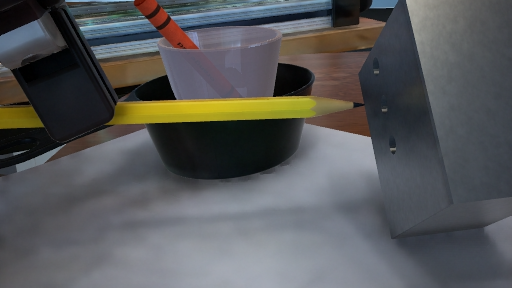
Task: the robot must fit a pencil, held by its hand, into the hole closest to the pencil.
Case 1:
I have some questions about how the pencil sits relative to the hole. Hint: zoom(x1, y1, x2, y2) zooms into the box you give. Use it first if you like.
zoom(290, 50, 430, 190)
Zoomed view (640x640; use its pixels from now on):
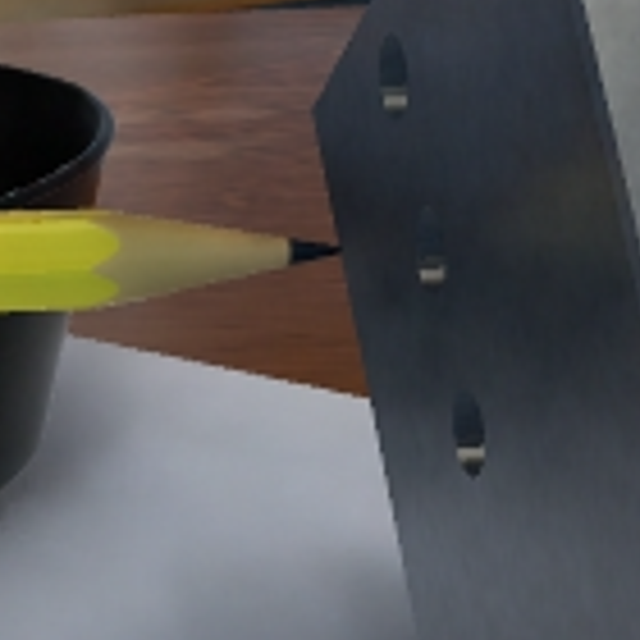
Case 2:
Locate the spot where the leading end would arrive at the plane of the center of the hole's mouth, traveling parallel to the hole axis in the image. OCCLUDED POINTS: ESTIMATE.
(422, 241)
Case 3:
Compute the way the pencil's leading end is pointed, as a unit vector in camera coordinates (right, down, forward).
[0.99, -0.04, 0.11]
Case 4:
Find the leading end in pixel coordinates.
(342, 250)
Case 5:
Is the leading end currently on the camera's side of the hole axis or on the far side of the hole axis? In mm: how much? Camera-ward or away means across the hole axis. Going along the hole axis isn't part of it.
far side, 2 mm
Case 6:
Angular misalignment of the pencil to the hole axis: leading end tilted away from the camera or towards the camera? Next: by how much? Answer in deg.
0°
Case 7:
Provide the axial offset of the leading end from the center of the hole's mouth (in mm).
6 mm
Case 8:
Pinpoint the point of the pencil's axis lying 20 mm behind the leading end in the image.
(83, 258)
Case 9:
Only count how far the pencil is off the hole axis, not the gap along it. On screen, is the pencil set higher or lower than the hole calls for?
higher
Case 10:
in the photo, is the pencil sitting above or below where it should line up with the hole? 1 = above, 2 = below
1
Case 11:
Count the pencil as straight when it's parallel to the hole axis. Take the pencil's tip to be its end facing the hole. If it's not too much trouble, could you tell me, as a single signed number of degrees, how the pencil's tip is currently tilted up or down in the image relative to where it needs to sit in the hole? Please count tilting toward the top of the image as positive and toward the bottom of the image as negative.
-4°
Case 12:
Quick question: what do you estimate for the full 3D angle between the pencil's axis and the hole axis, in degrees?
4°
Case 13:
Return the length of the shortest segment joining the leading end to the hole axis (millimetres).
2 mm
